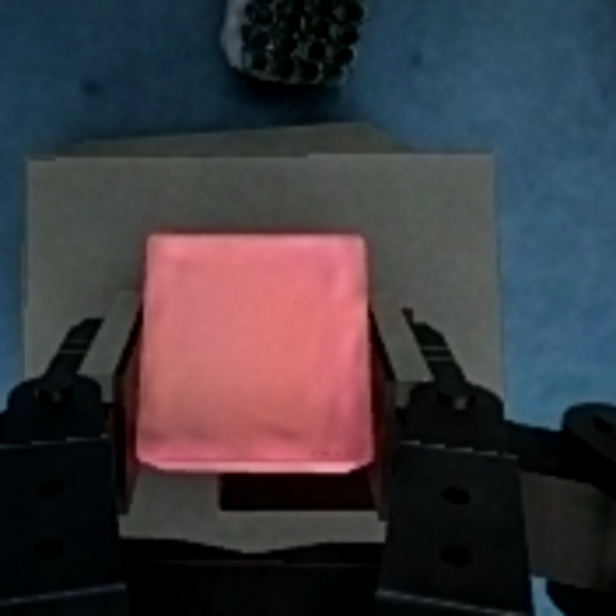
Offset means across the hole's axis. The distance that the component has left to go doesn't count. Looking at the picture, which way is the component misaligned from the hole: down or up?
Up
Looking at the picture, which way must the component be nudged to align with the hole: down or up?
Down
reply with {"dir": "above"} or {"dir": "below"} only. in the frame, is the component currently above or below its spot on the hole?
{"dir": "above"}
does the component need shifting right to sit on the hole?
yes
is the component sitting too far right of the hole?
no
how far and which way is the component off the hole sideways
12 mm left
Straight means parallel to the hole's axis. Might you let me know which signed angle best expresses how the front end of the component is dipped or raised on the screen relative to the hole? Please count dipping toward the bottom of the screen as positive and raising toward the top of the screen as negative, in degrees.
+13.1°
